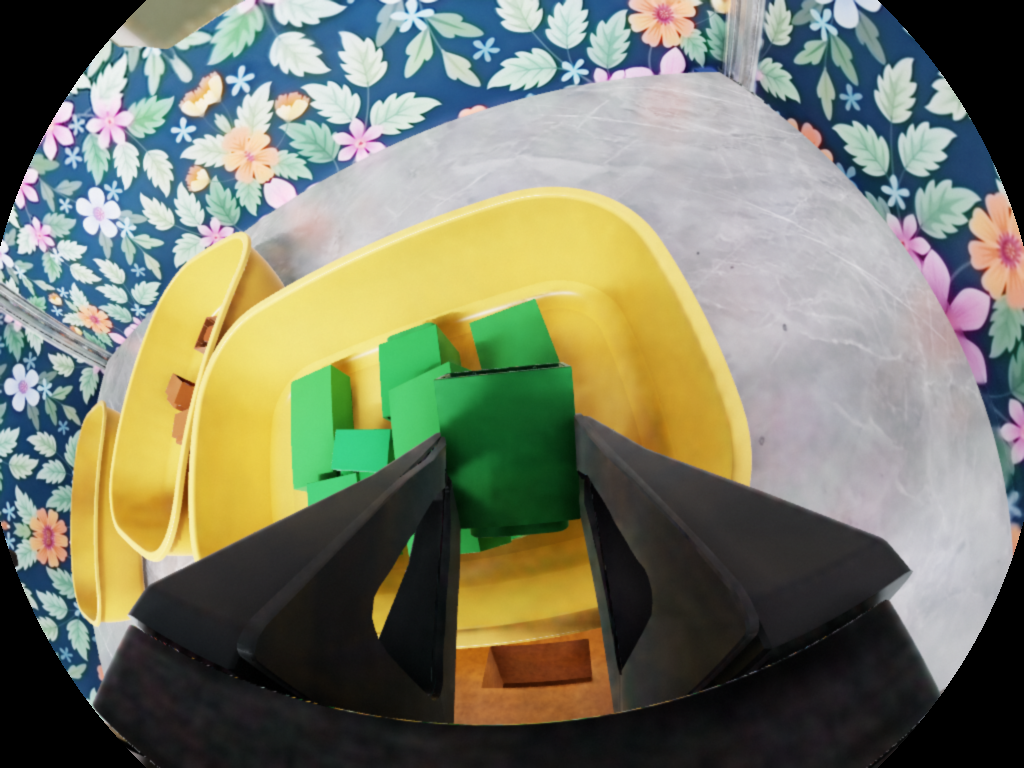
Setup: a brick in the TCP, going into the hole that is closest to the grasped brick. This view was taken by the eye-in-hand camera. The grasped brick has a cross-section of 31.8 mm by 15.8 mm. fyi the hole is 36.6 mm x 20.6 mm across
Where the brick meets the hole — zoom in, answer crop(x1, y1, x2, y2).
crop(310, 228, 850, 768)
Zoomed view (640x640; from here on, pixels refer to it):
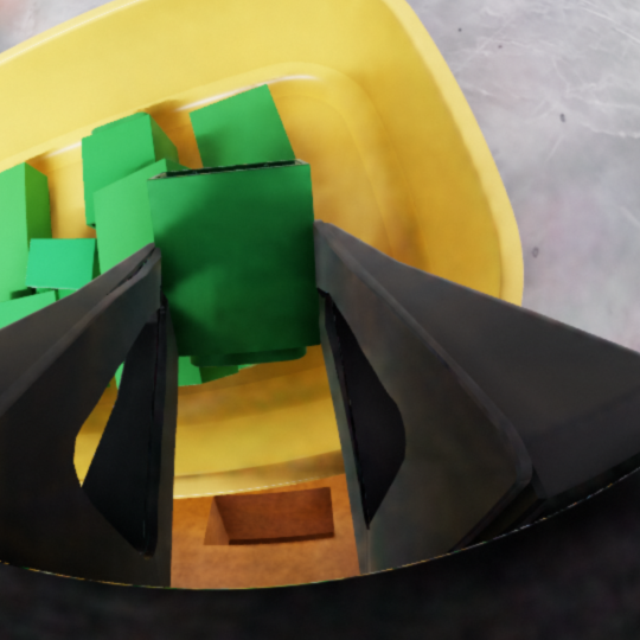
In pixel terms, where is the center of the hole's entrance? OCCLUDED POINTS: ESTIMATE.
(269, 517)
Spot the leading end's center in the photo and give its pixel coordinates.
(248, 353)
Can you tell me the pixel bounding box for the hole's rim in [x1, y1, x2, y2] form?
[202, 486, 335, 545]
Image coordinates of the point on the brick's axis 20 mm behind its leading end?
(239, 273)
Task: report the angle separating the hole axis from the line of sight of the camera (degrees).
39.0
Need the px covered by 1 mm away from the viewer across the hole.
2.4
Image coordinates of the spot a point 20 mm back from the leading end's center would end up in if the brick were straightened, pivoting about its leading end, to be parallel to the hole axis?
(231, 275)
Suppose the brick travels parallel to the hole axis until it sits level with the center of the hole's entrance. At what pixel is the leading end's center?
(282, 507)
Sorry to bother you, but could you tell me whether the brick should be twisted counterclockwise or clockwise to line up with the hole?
Clockwise
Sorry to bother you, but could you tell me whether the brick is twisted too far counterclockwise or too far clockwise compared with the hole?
Counterclockwise
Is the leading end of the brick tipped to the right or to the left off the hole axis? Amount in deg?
5.1° left
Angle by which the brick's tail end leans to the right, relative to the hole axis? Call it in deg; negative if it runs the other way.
+5.1
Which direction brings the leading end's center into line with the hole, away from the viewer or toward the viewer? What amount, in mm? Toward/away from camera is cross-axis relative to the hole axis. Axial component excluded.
2.6 mm toward
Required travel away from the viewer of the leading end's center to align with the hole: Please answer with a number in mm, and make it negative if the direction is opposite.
-2.6
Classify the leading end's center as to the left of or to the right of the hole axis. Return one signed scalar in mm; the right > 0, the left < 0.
+4.4
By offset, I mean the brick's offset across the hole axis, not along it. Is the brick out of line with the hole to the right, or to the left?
right
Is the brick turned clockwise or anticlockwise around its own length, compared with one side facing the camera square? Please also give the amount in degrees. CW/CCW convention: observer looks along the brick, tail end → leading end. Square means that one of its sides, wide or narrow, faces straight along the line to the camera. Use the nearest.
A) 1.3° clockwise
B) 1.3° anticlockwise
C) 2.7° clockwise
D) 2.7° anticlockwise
C
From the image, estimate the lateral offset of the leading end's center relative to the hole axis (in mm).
5.1
